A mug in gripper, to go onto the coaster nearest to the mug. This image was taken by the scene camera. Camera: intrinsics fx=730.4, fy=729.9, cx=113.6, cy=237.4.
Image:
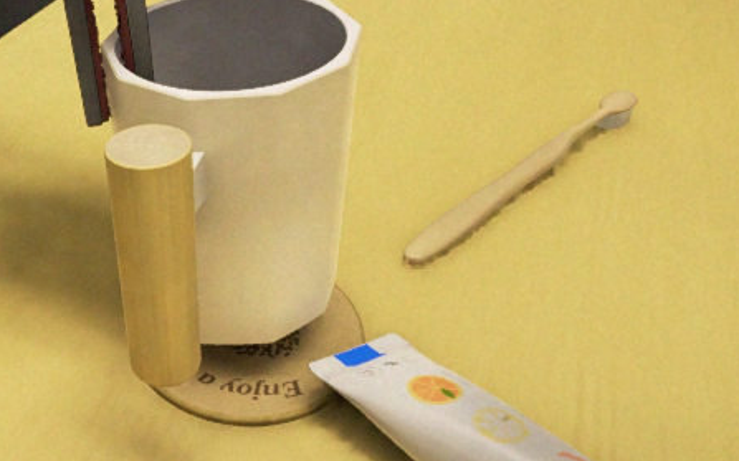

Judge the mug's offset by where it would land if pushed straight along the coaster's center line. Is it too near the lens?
No
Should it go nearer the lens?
Yes
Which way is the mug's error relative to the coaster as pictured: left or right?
Left
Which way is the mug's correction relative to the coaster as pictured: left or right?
Right
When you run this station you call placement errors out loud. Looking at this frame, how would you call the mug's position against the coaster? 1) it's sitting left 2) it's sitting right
1
